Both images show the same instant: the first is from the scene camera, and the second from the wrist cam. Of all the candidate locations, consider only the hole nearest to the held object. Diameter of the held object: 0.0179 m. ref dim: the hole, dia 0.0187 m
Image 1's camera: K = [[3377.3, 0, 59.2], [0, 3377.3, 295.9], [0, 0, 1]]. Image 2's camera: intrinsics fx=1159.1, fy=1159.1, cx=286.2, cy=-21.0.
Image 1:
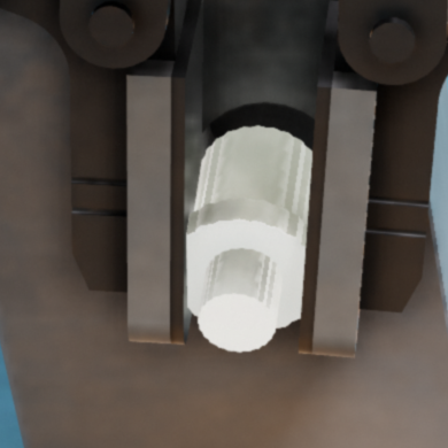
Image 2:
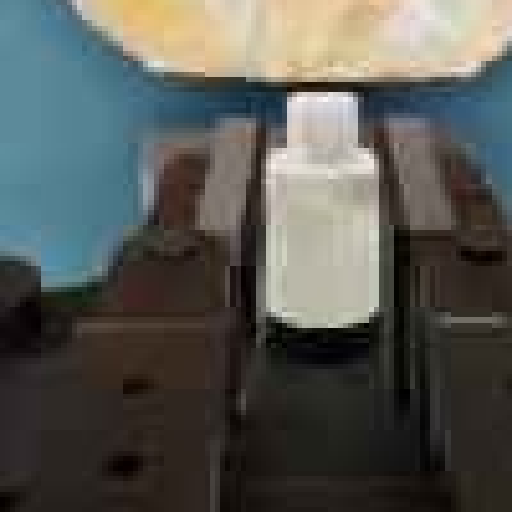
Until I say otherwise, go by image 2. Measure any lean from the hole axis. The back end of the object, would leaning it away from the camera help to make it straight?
No
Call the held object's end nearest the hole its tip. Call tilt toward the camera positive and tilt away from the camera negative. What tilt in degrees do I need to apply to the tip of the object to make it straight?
-13°
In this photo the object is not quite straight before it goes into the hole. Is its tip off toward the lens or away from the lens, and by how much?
Toward the lens, 13°
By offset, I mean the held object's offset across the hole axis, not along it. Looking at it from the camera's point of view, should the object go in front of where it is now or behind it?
behind
